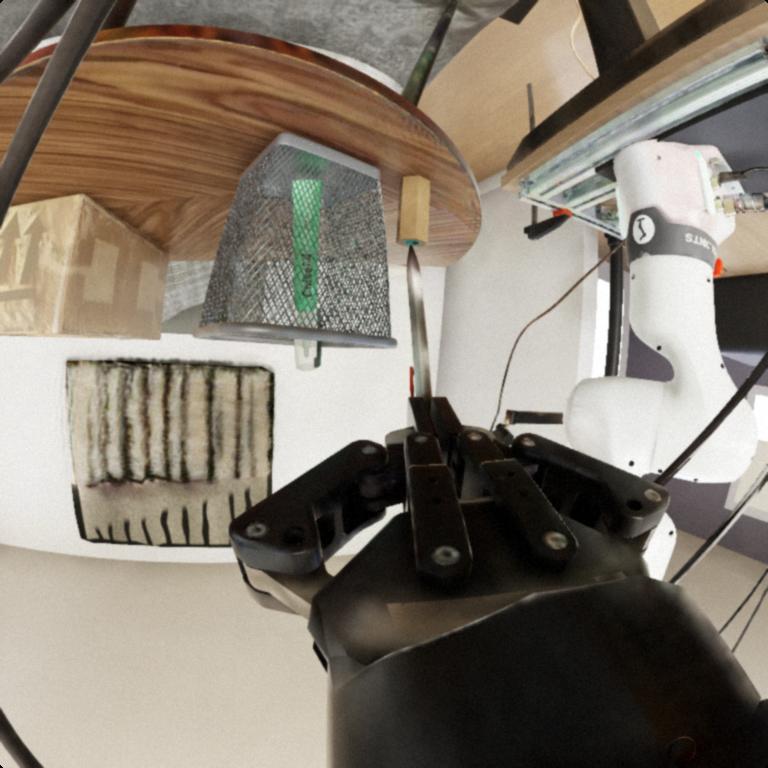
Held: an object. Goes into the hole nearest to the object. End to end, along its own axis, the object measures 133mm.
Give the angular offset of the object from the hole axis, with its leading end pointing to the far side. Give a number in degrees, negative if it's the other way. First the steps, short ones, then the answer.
If it were straight, the object would be seen about 73° from end-on
It's seen about 45° from end-on
Its rear end leans 73 - 45 = 28° to the near side, so its leading end points to the far side
=> +28
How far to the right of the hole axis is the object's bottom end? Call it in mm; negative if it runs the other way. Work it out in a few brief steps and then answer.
Leading end at (410, 245), hole at (411, 242)
Gap along the axis ≈ 1.7 mm
Pushed straight in, it lands at (411, 242)
Its miss has a component of 0.6 px left
Scale that way ≈ 1.61 px/mm
Offset = 0.6 / 1.61 = 0.4 mm
=> -0.4
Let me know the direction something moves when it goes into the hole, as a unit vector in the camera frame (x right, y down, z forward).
[0.06, -0.99, -0.08]
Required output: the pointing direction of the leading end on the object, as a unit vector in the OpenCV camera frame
[-0.03, -0.91, 0.41]
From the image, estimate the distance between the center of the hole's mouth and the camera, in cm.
23.7 cm
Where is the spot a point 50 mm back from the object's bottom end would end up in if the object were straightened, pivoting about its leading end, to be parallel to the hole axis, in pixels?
(406, 324)
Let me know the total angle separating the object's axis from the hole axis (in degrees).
29°
